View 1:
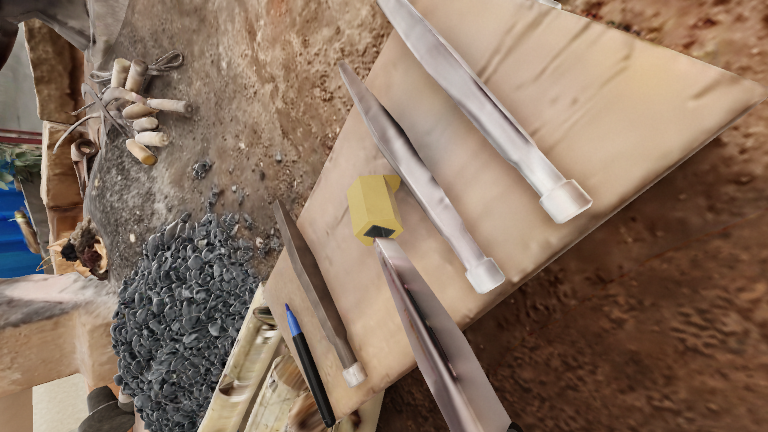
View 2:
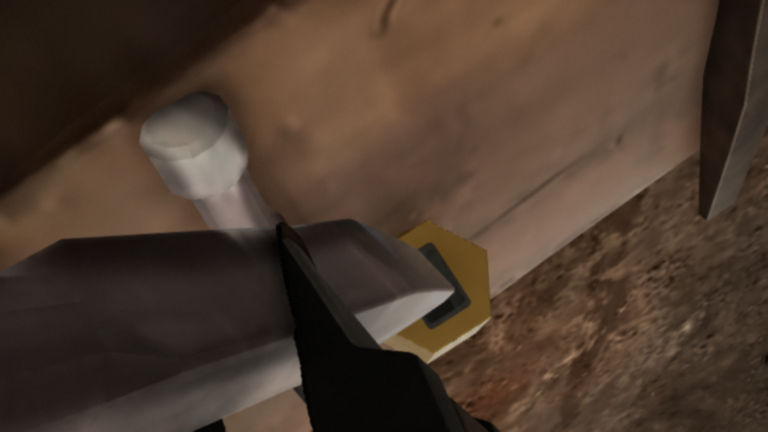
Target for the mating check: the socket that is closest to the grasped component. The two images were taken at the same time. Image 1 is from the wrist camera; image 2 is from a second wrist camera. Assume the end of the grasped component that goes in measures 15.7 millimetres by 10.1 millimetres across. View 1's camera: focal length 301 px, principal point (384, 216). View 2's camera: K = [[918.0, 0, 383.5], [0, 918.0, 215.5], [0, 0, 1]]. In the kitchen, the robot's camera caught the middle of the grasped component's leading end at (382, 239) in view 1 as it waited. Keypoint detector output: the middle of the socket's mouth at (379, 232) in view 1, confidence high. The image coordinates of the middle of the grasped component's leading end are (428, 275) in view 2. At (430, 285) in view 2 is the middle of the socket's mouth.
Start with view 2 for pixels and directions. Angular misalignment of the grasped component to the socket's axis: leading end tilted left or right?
right

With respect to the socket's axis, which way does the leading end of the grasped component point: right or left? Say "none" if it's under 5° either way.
right

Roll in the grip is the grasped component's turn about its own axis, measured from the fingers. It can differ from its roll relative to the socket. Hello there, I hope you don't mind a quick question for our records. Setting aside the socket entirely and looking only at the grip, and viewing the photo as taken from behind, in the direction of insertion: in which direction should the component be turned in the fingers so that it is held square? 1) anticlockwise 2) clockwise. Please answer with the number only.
2

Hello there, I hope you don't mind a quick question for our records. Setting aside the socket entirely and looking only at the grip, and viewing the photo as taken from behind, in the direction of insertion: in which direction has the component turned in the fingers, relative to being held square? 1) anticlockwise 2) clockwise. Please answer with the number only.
1

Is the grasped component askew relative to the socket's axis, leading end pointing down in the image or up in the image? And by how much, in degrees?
up, 11.6°

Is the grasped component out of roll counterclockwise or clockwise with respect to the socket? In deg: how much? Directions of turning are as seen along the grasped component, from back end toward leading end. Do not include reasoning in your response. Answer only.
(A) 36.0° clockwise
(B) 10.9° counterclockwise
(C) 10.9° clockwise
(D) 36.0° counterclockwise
B

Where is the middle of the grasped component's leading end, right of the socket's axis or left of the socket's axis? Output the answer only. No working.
left

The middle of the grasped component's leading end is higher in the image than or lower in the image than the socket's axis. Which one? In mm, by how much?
higher, 1.8 mm

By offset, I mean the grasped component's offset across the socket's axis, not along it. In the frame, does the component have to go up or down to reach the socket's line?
It has to go down in the frame.
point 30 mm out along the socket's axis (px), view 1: (388, 271)
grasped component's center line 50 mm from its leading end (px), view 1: (412, 295)
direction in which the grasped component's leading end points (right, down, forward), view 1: [-0.32, -0.55, 0.77]
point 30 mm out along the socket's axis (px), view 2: (438, 264)
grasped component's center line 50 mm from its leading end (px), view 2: (386, 285)
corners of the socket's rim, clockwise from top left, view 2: (395, 269), (431, 246), (466, 301), (430, 324)
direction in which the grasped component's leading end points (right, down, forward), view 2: [0.22, 0.02, 0.98]
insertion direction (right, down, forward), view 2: [-0.01, 0.23, 0.97]
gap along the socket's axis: 4.9 mm
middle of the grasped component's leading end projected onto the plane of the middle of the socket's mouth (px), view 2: (427, 278)
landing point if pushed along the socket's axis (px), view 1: (381, 233)

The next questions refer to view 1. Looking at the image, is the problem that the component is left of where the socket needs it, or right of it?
It's right of it.

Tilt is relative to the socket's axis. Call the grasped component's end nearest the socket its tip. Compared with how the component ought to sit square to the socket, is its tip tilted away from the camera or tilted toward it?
Away from the camera
